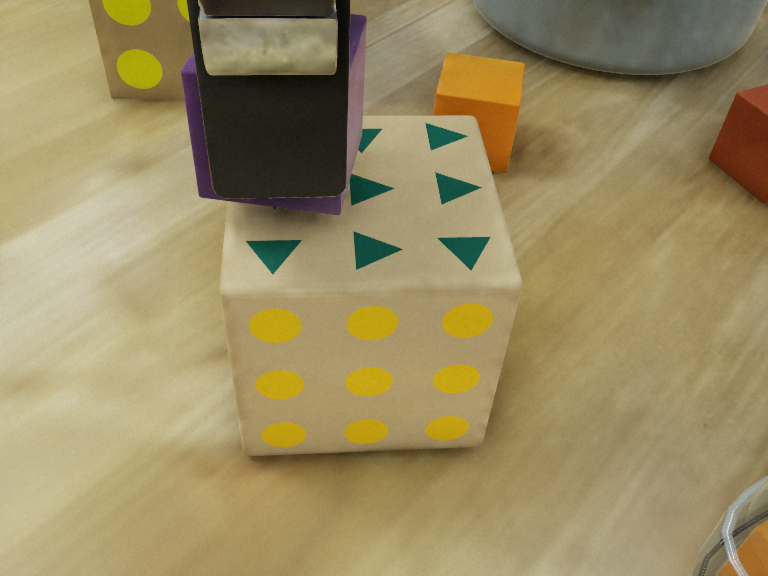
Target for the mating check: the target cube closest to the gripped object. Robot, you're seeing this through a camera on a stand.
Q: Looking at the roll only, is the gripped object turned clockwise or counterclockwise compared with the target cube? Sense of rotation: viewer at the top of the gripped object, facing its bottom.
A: Clockwise

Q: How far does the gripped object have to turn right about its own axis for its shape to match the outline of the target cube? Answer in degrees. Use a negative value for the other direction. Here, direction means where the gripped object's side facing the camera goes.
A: 12.2

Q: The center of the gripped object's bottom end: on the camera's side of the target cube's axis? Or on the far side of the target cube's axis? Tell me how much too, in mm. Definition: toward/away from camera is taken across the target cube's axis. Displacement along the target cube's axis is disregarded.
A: 2.1 mm to the camera's side

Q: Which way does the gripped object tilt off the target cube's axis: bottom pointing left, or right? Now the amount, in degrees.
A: 0.3° left

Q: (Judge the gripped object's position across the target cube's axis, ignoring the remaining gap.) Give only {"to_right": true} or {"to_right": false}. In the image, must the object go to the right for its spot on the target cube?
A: {"to_right": true}

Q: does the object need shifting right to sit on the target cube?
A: yes
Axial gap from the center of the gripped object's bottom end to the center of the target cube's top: 7.2 mm
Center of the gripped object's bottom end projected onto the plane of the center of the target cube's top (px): [286, 195]
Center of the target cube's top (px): [365, 188]

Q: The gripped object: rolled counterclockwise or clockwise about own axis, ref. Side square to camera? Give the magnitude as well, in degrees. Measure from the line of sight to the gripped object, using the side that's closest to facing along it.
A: 14.3° clockwise
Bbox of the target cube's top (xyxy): [218, 112, 525, 289]
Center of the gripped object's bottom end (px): [284, 165]
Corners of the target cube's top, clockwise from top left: [235, 112], [476, 112], [525, 282], [218, 289]
